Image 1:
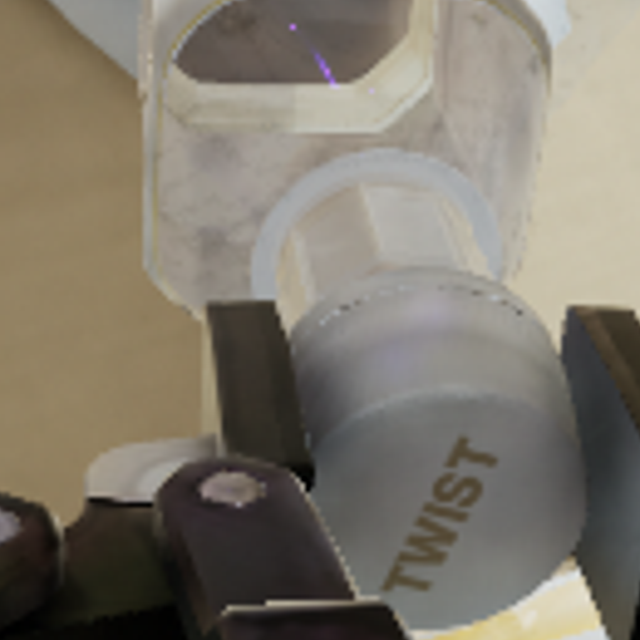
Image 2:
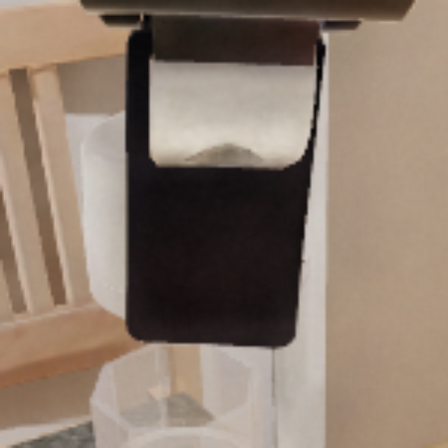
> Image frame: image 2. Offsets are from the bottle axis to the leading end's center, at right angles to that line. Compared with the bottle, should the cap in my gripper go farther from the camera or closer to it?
It should go closer to the camera.

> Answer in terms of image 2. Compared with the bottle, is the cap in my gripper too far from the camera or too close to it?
It's too far from the camera.

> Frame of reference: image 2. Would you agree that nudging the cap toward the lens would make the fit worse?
No

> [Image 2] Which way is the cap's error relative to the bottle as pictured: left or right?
Right
